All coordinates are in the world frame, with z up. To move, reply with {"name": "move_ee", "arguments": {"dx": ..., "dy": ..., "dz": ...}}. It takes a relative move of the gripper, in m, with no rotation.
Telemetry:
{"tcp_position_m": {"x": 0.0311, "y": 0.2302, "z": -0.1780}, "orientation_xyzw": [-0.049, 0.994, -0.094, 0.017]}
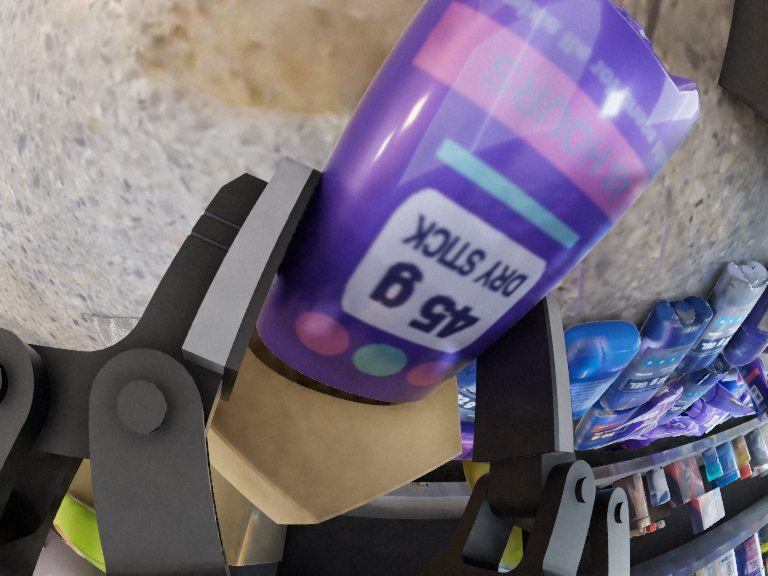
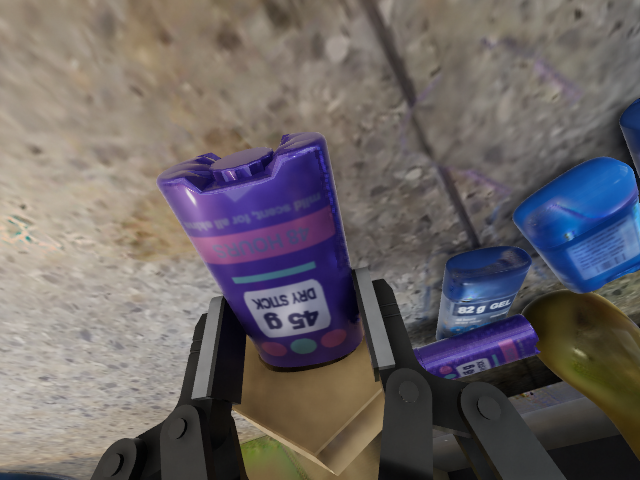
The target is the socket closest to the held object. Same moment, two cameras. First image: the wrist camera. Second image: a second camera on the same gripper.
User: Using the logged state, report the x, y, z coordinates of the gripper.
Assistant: {"x": 0.0311, "y": 0.2302, "z": -0.1780}
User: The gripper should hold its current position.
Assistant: {"name": "move_ee", "arguments": {"dx": 0.0000, "dy": 0.0000, "dz": 0.0000}}
